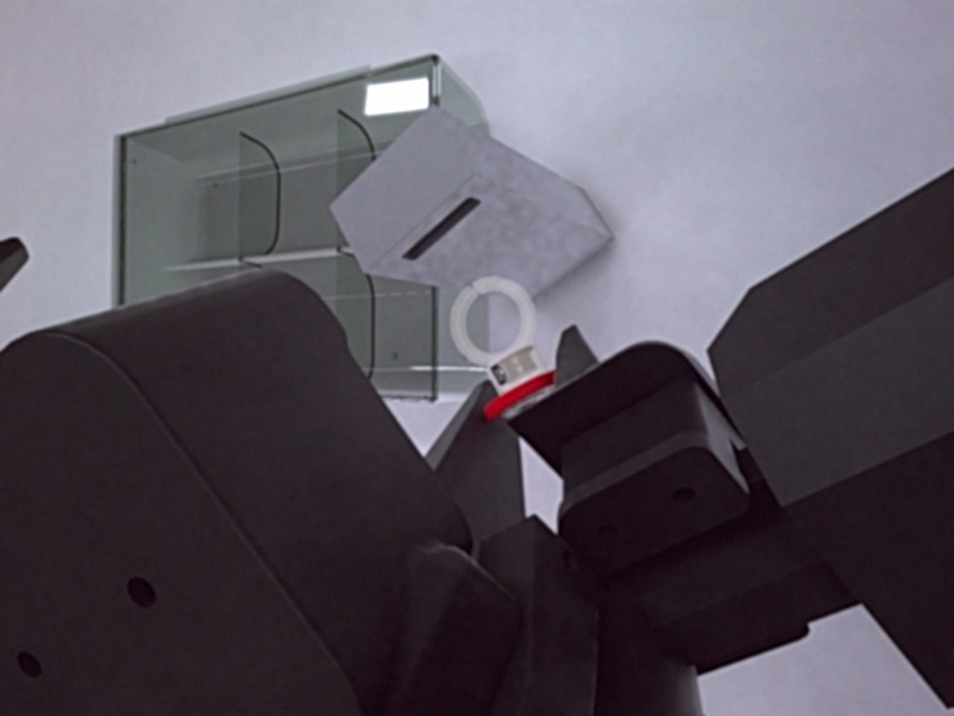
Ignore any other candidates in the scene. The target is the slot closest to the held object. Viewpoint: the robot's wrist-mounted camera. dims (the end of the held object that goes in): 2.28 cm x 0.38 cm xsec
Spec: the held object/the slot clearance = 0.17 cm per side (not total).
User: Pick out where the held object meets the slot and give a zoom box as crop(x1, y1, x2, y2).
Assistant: crop(270, 170, 560, 460)
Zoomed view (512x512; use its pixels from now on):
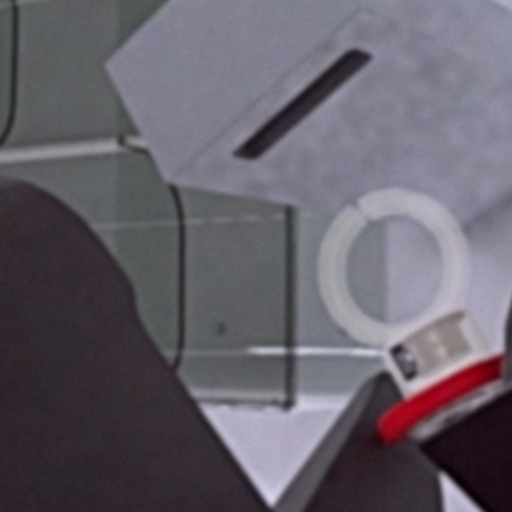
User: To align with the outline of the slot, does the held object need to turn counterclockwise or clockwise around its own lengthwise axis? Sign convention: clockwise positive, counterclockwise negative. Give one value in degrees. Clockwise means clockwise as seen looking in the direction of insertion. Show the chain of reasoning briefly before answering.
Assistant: Across its leading end, its midline runs from (326, 223) to (387, 181)
Matched to the slot, that would run from (328, 224) to (385, 181)
So it's rolled about 6° clockwise
Final answer: -6
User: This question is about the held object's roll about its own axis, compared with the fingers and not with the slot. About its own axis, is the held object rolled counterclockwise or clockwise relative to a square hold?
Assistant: clockwise
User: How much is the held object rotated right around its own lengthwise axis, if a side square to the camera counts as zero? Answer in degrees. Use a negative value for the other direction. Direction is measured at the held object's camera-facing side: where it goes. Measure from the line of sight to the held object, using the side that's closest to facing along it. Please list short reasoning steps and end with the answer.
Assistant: Across its leading end, its midline runs from (326, 223) to (387, 181)
Square to the camera, that would run from (322, 222) to (390, 184)
So it's rolled about 18° left
Final answer: -18
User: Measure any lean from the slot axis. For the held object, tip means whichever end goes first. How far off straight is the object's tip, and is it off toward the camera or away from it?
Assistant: 5°, toward the camera
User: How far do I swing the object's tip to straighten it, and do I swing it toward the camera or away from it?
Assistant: 5°, away from the camera
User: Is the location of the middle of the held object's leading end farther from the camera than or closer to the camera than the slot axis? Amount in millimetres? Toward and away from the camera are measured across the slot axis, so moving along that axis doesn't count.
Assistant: 0.0 mm
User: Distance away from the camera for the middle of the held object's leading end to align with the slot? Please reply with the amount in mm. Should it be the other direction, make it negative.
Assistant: 0.0
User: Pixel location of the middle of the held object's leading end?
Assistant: (356, 203)
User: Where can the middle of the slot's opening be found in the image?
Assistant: (301, 106)
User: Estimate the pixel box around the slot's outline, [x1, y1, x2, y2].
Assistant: [227, 45, 376, 162]
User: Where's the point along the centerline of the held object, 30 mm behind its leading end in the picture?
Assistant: (454, 381)
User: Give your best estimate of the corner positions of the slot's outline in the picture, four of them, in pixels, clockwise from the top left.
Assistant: (227, 156), (351, 45), (376, 55), (255, 162)
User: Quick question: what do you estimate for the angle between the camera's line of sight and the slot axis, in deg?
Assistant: 63 degrees
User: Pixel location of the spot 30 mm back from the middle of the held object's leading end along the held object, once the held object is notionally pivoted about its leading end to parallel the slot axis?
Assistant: (456, 376)
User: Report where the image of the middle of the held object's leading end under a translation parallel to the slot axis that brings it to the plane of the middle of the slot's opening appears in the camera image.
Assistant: (301, 106)
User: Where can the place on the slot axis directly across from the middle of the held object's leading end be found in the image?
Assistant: (356, 203)
